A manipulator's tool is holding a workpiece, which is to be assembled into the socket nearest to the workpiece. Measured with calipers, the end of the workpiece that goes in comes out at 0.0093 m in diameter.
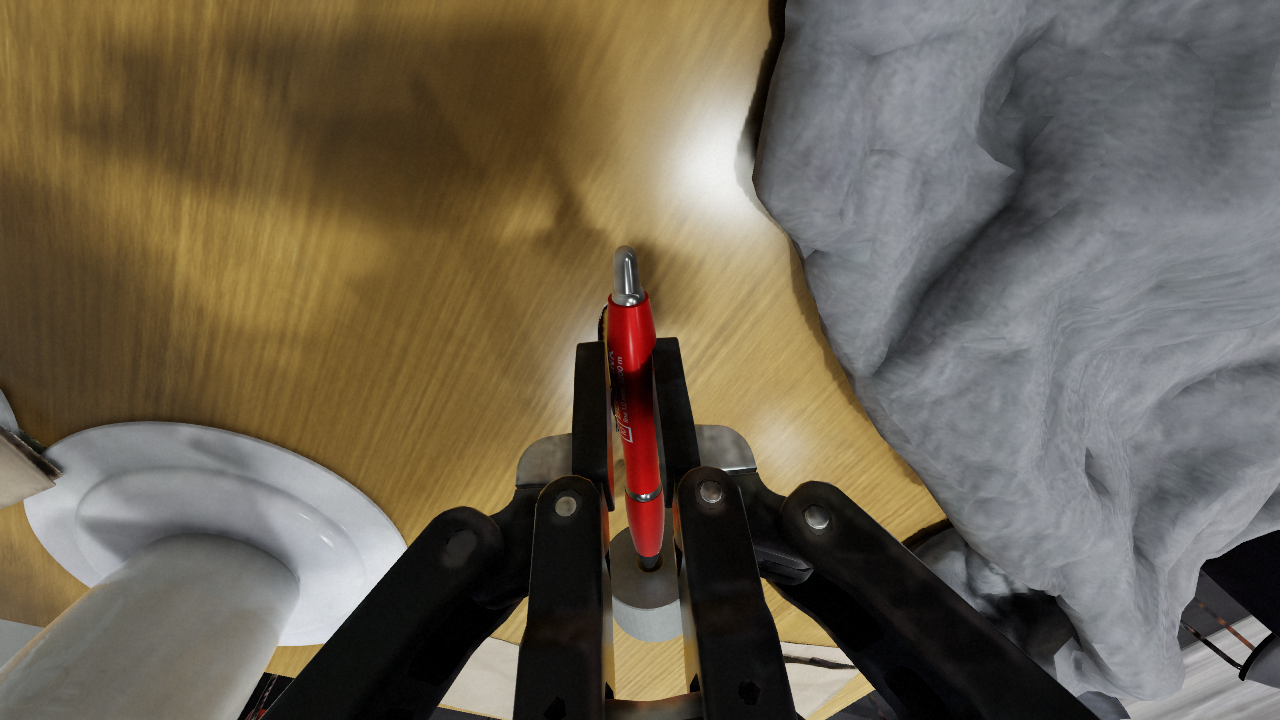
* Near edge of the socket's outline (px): x=652, y=572
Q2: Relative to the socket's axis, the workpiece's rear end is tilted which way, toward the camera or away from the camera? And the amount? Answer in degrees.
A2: Toward, 8°
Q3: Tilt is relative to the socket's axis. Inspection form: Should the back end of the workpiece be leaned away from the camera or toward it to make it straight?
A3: The back end should be leaned 8° away from the camera.
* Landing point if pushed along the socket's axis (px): x=650, y=570
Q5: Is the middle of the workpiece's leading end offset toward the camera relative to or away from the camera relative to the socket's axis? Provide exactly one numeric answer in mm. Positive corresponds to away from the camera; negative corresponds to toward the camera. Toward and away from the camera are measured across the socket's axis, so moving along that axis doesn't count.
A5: -4.7
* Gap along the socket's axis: 4.6 mm
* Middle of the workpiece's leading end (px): x=649, y=563
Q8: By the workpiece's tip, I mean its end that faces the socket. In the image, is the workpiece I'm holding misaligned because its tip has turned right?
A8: No
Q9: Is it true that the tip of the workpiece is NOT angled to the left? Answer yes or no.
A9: no
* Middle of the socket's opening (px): x=650, y=560
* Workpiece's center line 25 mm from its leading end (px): x=646, y=529
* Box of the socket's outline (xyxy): [637, 549, 663, 572]
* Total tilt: 8°
